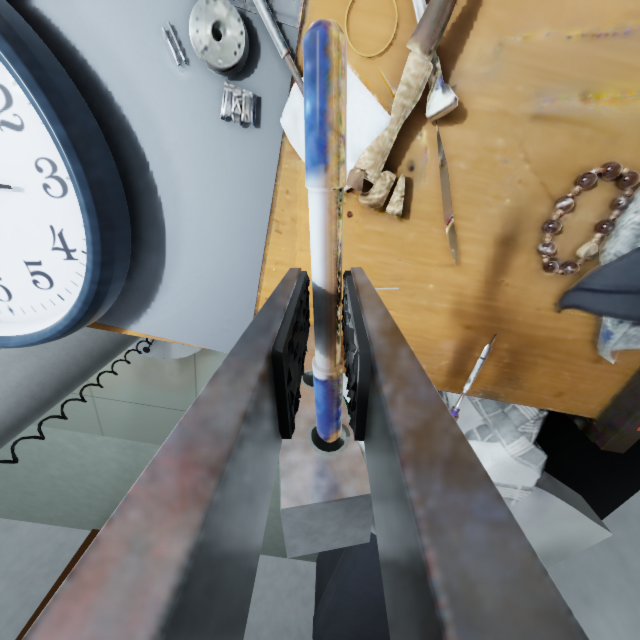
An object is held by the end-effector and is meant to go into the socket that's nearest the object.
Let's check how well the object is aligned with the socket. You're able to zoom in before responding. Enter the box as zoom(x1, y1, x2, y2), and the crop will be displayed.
zoom(240, 330, 400, 490)
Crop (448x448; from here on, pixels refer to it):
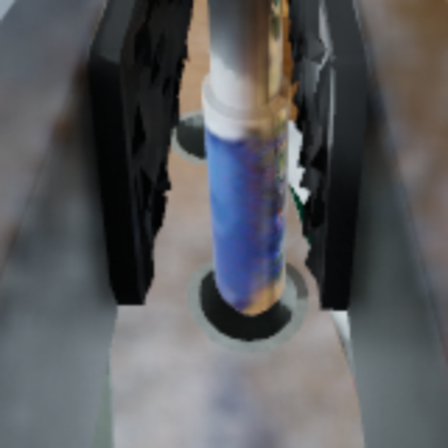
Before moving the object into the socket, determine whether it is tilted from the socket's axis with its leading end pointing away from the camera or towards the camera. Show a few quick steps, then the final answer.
Leading end at [249, 294]
50 mm back along its center line: [247, 67]
If it were straight, that would be at [249, 49]
The difference has a component of 17.1 px towards the camera
At about 3.96 px/mm, that's 17.1 / 3.96 = 4.3 mm
Its rear end leans asin(4.3 / 50) = 5° that way, so its leading end points away from the camera
=> away
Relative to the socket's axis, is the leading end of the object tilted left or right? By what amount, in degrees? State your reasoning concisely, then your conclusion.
Leading end at [249, 294]
50 mm back along its center line: [247, 67]
If it were straight, that would be at [249, 49]
The difference has a component of 2.0 px left
At about 7.16 px/mm, that's 2.0 / 7.16 = 0.3 mm
Its rear end leans asin(0.3 / 50) = 0° that way
=> 0°
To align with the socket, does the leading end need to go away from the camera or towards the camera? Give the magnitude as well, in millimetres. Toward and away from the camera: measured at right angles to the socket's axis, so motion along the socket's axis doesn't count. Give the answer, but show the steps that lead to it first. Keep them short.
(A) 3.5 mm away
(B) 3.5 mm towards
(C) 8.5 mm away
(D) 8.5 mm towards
Leading end at [249, 294], socket at [247, 296]
Gap along the axis ≈ 4.6 mm
Pushed straight in, it lands at [249, 312]
Its miss has a component of 16.6 px towards the camera
Scale that way ≈ 4.79 px/mm
Offset = 16.6 / 4.79 = 3.5 mm
=> A
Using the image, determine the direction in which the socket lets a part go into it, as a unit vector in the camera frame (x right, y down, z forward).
[0.02, 0.89, 0.45]
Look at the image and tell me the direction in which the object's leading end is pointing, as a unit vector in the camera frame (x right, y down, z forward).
[0.03, 0.85, 0.52]
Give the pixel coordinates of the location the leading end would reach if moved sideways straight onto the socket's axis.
[246, 277]
